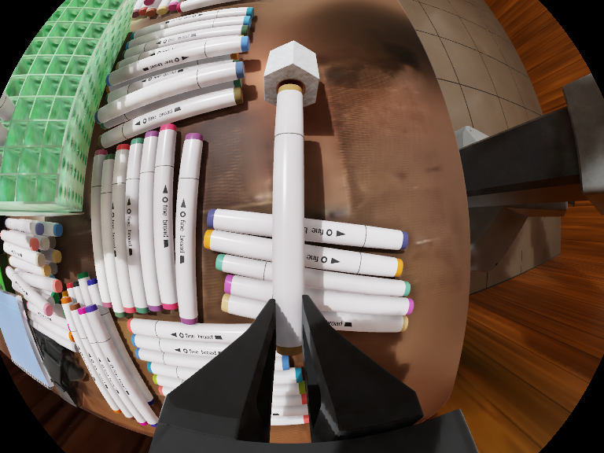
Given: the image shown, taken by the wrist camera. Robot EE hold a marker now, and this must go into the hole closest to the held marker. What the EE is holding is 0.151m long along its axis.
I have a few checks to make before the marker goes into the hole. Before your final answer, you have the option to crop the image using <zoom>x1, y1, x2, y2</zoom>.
<zoom>220, 50, 340, 170</zoom>
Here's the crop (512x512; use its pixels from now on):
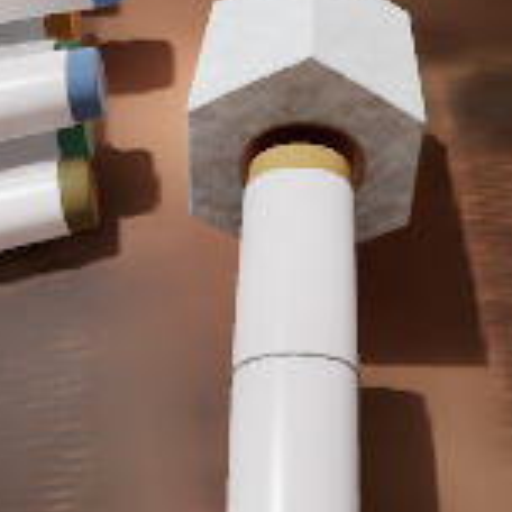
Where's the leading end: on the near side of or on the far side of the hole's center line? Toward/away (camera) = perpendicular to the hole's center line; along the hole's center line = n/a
Near side
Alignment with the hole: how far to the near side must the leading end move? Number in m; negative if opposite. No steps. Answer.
-0.0035
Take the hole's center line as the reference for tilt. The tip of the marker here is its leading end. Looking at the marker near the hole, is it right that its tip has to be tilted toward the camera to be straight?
No
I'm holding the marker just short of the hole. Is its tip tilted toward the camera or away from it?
Toward the camera.
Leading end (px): (299, 168)
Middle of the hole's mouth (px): (302, 168)
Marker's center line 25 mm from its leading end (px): (296, 307)
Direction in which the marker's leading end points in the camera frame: [0.00, -1.00, 0.10]
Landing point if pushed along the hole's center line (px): (300, 149)
